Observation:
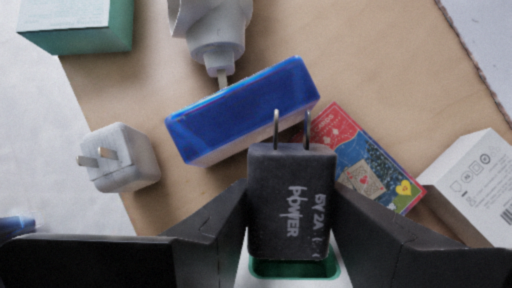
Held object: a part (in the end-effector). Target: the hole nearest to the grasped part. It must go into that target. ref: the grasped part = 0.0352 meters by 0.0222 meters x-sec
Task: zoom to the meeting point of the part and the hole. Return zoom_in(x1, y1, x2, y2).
zoom_in(170, 48, 410, 288)
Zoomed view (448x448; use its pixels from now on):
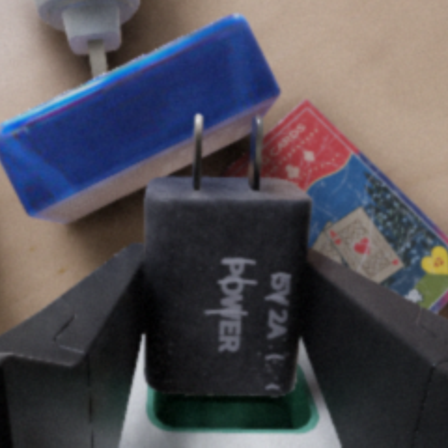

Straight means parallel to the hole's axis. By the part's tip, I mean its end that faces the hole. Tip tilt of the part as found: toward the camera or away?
As found, the tip is tilted 5° toward the camera.

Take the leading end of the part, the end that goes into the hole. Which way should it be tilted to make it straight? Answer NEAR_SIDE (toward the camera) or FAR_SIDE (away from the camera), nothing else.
FAR_SIDE

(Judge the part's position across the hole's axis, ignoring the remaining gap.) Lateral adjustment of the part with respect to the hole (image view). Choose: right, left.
Right

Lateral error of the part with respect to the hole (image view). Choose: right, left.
Left

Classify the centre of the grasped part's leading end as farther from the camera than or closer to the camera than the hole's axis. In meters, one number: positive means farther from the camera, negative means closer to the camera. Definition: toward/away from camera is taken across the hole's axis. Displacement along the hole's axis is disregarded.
0.0009

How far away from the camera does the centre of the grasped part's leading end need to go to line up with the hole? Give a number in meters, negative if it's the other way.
-0.0009

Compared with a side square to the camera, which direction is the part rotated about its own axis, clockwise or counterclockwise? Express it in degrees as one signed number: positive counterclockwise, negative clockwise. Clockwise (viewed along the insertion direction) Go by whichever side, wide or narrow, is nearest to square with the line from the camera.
8
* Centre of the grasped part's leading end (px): [216, 366]
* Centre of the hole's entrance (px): [228, 388]
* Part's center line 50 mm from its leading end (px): [225, 167]
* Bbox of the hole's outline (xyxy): [153, 354, 311, 429]
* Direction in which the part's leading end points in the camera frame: [-0.01, 0.97, 0.22]

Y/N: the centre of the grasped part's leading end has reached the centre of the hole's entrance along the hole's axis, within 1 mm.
No
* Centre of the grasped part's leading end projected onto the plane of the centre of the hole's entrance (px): [215, 384]
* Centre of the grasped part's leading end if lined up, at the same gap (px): [229, 370]
